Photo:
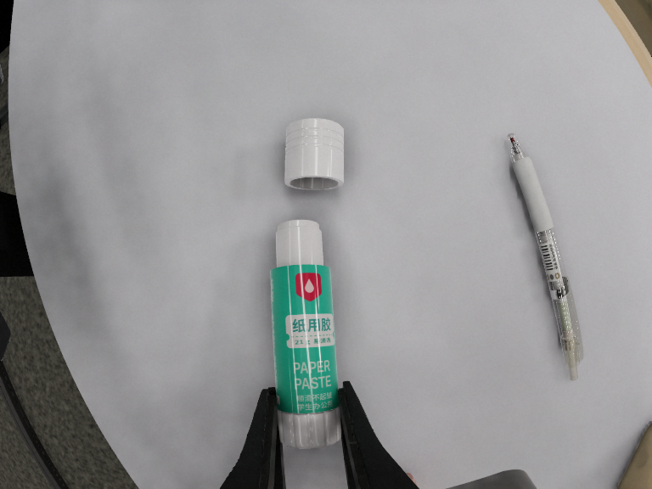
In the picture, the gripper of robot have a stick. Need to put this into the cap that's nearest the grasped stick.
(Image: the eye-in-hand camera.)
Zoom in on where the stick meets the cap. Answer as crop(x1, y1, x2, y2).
crop(130, 120, 450, 440)
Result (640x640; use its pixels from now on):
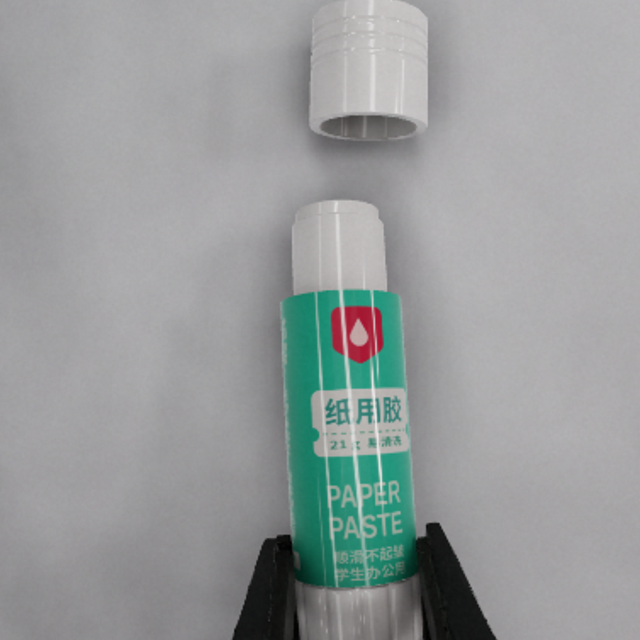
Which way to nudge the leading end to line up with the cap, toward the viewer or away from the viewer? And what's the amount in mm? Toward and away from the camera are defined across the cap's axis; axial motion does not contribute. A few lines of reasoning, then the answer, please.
Leading end at (336,213), cap at (368,127)
Gap along the axis ≈ 18.1 mm
Pushed straight in, it lands at (338,130)
Its miss has a component of 3.4 px away from the viewer
Scale that way ≈ 1.11 px/mm
Offset = 3.4 / 1.11 = 3.1 mm
=> toward, 3.1 mm
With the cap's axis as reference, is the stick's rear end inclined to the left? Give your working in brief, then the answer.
Leading end at (336,213)
50 mm back along its center line: (348,451)
If it were straight, that would be at (335,445)
The difference has a component of 14.0 px to the right
At about 4.81 px/mm, that's 14.0 / 4.81 = 2.9 mm
Its rear end leans asin(2.9 / 50) = 3° that way, so its leading end points to the left
=> no
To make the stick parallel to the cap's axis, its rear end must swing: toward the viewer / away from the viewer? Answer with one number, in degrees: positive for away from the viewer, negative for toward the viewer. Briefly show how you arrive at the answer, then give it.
If it were straight, the stick would be seen about 83° from end-on
It's seen about 72° from end-on
Its rear end leans 83 - 72 = 11° toward the viewer, so its leading end points away from the viewer
=> 11
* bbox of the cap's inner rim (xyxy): [319, 115, 417, 138]
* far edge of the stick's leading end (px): (338,225)
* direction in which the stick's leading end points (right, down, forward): [-0.06, -0.96, 0.26]
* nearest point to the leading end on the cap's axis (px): (367,211)
